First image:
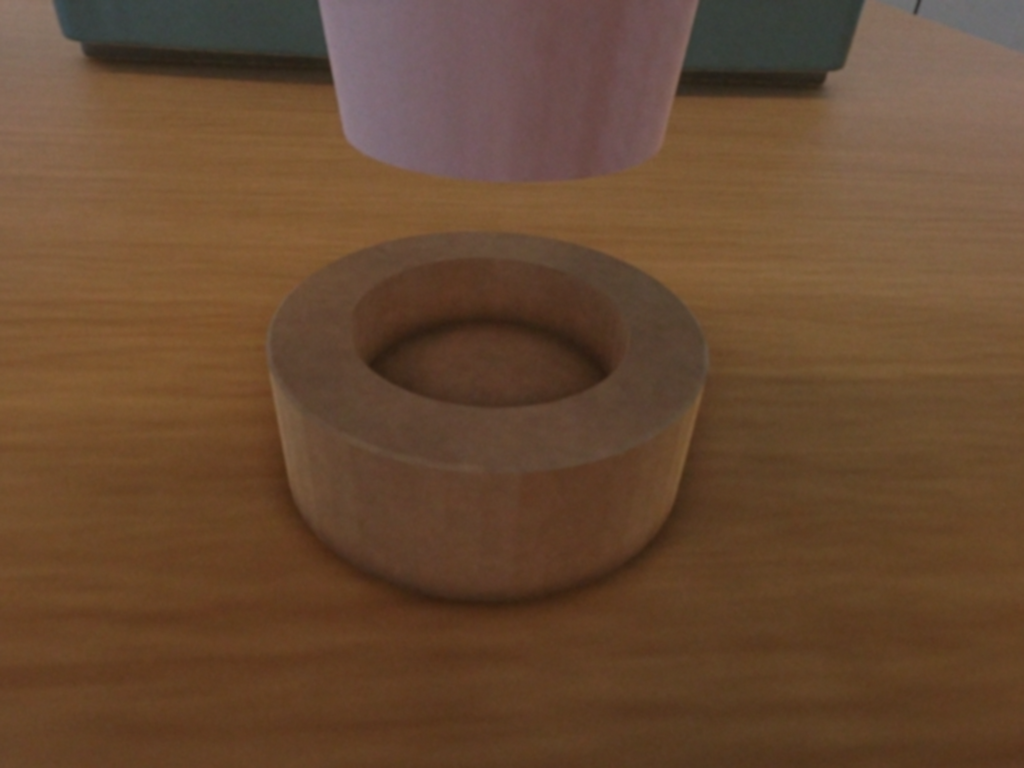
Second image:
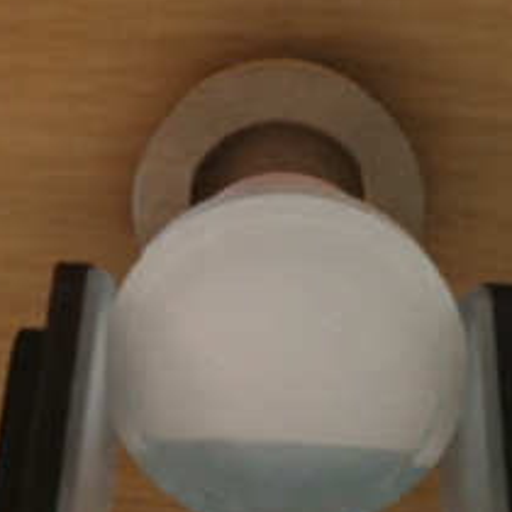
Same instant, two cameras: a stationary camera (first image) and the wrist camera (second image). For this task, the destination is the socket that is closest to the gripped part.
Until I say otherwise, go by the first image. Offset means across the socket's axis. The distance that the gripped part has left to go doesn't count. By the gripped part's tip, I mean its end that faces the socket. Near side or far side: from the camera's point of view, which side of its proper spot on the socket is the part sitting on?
Near side

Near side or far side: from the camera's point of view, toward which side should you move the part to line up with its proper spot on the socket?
Far side

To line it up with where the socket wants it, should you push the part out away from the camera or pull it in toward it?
Push out

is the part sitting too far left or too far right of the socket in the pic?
too far right
